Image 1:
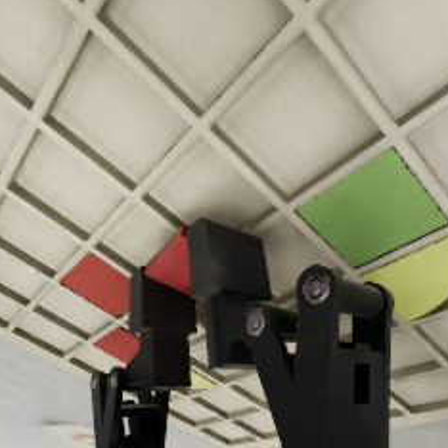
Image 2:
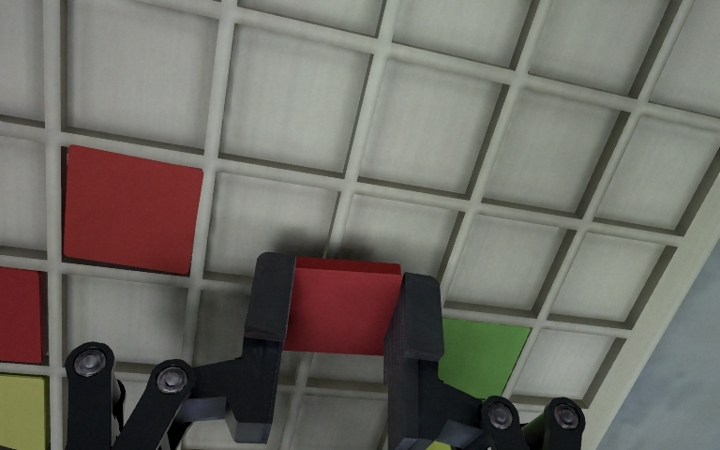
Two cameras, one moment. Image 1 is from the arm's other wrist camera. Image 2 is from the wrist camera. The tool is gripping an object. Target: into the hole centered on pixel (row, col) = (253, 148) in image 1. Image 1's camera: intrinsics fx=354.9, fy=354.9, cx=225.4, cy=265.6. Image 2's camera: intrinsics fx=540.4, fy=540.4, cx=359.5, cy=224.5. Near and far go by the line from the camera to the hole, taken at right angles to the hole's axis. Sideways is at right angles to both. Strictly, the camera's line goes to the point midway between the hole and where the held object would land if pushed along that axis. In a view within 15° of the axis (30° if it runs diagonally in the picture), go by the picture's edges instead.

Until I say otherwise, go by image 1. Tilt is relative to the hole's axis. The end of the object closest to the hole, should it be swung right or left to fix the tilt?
It should be swung right.

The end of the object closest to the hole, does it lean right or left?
It leans left.

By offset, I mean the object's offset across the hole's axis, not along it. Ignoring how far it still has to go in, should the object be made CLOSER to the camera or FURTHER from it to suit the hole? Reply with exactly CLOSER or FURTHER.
FURTHER

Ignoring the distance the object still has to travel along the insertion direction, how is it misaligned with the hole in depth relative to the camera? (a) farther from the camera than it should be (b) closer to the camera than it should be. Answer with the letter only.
b

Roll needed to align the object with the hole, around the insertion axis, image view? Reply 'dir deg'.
cw 8

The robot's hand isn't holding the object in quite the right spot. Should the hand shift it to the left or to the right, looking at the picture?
It should shift it to the left.

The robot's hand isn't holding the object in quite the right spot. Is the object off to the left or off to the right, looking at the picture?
It's off to the right.

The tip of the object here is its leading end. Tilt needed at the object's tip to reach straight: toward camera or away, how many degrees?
Away, 8°

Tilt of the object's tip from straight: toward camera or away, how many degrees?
Toward, 8°
